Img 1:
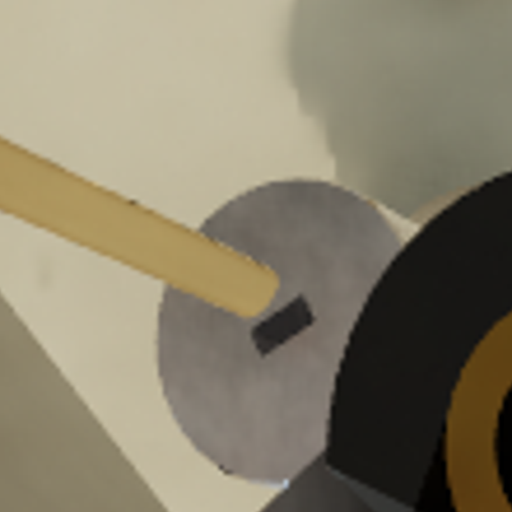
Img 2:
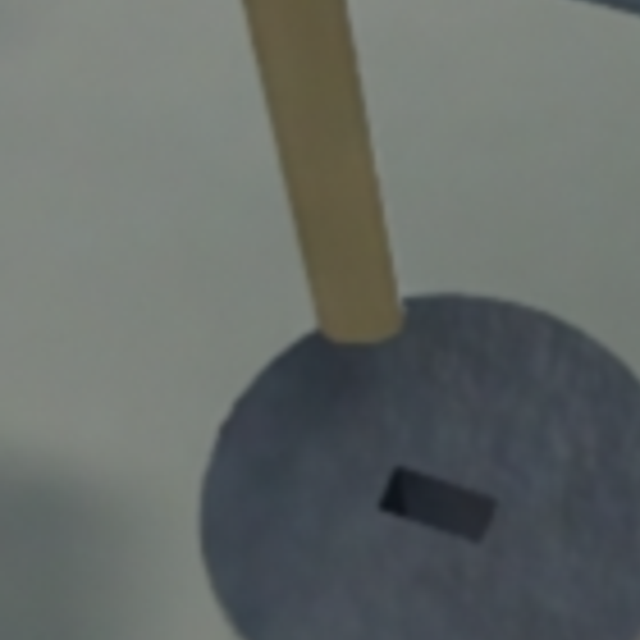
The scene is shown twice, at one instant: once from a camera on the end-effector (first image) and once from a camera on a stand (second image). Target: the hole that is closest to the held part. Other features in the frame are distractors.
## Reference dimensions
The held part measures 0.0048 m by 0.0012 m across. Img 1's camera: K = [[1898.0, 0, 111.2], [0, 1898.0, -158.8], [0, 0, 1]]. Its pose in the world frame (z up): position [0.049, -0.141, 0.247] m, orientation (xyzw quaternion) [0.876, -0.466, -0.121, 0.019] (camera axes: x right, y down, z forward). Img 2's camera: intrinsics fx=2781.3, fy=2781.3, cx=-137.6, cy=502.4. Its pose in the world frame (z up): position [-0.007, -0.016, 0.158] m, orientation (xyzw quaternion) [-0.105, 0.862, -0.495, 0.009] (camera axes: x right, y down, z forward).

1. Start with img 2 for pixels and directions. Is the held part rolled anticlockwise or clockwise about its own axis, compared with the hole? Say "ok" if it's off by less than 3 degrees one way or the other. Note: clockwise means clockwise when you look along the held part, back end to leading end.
anticlockwise
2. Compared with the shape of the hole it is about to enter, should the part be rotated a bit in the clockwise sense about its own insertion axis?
Yes
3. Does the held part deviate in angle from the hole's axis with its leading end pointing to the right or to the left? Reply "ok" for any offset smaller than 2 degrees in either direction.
ok
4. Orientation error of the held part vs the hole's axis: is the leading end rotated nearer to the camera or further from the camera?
nearer
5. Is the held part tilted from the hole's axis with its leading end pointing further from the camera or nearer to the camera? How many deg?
2 degrees nearer
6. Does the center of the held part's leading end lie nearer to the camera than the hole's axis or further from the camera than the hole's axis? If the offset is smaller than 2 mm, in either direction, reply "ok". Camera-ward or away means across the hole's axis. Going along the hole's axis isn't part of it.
further
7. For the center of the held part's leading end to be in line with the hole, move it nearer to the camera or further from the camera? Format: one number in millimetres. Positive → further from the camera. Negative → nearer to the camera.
-5.4
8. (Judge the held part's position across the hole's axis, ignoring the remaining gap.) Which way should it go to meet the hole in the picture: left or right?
Right
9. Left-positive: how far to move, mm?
-2.8 mm
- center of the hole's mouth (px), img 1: (282, 326)
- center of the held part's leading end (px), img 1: (266, 296)
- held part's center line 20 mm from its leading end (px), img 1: (154, 244)
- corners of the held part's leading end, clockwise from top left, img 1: (276, 271), (285, 278), (257, 322), (248, 314)
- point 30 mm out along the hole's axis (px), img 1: (108, 255)
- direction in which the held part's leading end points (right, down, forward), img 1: [0.52, 0.39, 0.76]
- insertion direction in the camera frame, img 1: [0.55, 0.39, 0.74]
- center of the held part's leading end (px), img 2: (364, 334)
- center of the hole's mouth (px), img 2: (438, 504)
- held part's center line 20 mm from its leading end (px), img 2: (326, 150)
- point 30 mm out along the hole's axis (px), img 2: (410, 277)
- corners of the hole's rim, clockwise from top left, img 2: (396, 465), (499, 500), (480, 544), (376, 508)
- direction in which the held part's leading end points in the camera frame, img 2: [0.25, 0.42, 0.87]
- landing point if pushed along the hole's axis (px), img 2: (380, 431)
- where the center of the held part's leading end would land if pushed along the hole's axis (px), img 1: (338, 327)
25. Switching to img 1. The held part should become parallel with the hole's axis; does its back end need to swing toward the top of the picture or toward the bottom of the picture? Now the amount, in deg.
1 degree down
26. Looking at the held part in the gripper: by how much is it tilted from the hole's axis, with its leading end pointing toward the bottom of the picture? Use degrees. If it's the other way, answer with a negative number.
+1
